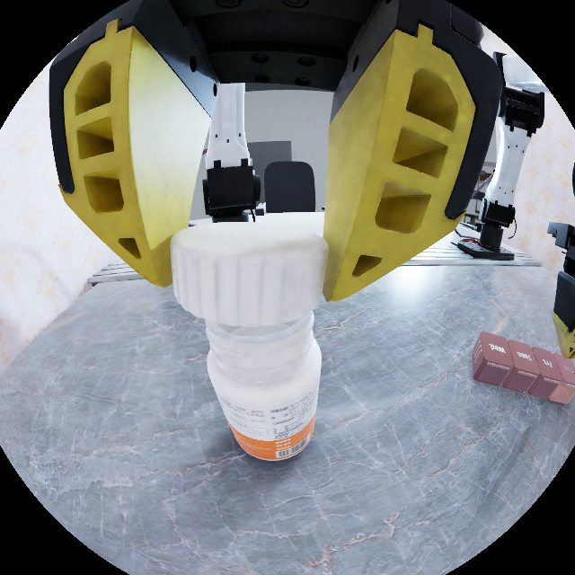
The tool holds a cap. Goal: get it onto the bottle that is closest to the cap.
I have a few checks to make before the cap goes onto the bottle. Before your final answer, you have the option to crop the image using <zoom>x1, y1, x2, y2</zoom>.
<zoom>110, 210, 380, 480</zoom>
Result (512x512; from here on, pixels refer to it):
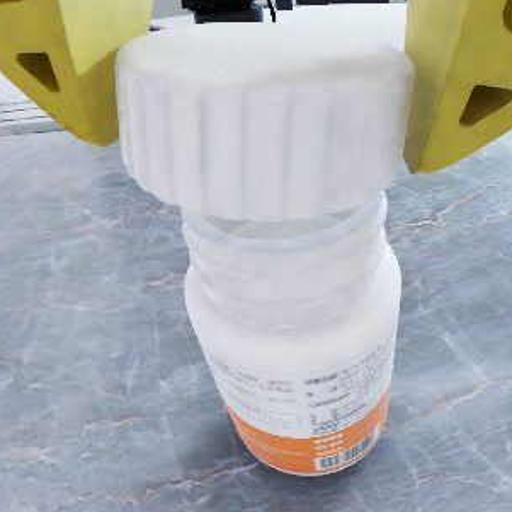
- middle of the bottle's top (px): (280, 183)
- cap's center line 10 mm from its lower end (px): (264, 77)
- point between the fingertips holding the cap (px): (258, 148)
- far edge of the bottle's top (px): (274, 139)
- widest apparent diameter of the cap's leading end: 278 px
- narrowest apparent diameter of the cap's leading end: 124 px
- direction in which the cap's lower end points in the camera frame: [-0.10, 0.90, 0.41]
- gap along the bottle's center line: 11 mm
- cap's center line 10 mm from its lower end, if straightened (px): (255, 77)
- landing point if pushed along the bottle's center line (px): (269, 201)
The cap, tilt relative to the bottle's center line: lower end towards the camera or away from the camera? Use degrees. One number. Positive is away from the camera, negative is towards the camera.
0
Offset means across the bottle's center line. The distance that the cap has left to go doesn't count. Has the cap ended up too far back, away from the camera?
No
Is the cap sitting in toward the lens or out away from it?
in
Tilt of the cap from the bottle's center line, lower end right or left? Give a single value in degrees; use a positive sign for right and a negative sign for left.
-7
